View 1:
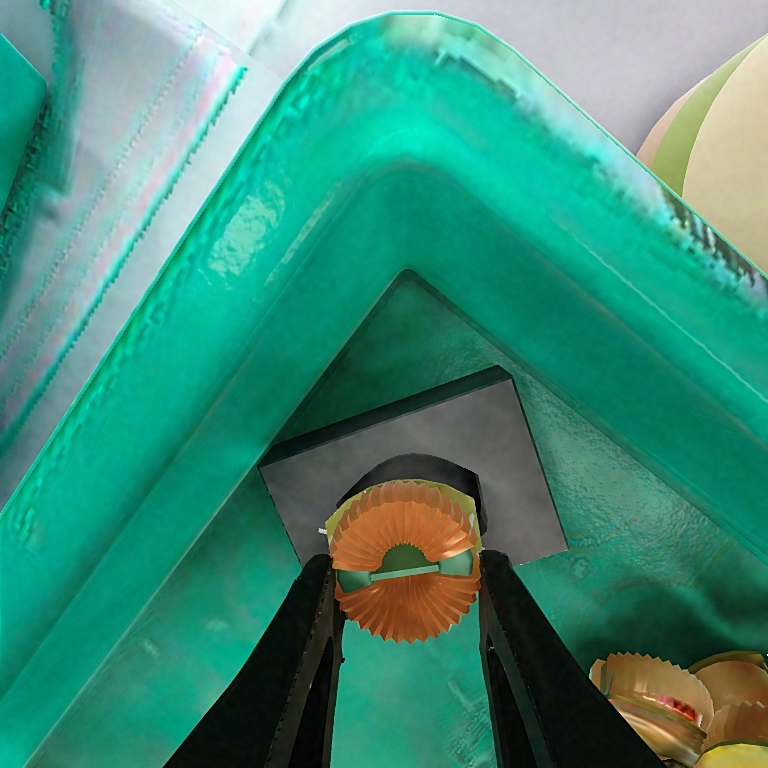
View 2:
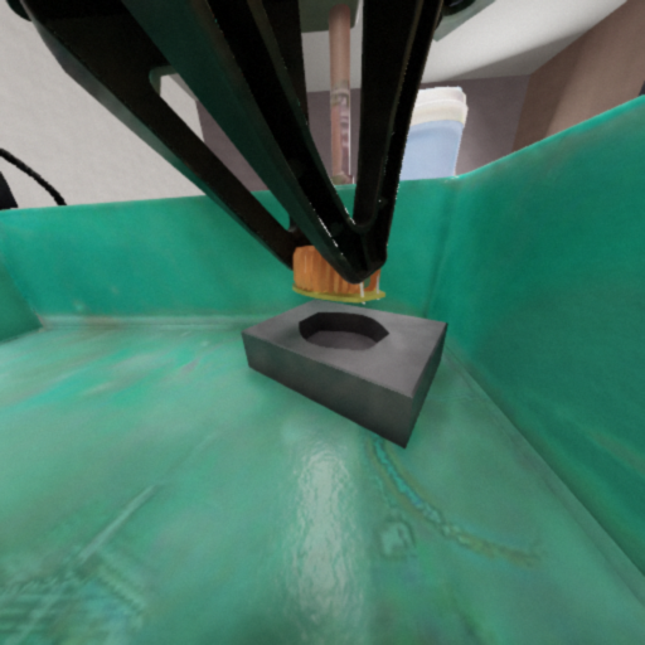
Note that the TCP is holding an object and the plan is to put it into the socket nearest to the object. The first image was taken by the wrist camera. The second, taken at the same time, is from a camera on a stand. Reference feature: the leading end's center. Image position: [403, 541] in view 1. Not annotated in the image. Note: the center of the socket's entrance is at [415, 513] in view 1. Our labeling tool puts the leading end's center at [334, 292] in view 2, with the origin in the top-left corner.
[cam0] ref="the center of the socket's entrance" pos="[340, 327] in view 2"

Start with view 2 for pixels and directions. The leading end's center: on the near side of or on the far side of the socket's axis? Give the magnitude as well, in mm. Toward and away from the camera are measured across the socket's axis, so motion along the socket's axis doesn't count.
2.4 mm to the far side
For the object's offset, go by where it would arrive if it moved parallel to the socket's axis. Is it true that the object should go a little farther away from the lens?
No
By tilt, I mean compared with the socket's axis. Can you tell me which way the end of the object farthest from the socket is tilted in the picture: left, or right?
Right
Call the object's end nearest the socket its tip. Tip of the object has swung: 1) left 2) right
1
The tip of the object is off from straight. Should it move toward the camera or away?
away
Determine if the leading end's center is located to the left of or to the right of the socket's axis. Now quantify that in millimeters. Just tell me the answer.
2.1 mm left
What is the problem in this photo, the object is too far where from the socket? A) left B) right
A
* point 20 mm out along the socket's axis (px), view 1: [418, 557]
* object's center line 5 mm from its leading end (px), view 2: [335, 279]
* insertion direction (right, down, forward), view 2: [0.05, 0.91, 0.40]
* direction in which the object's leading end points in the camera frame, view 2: [-0.04, 0.94, 0.33]
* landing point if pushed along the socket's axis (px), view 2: [335, 325]
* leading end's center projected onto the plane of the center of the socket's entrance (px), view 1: [402, 514]
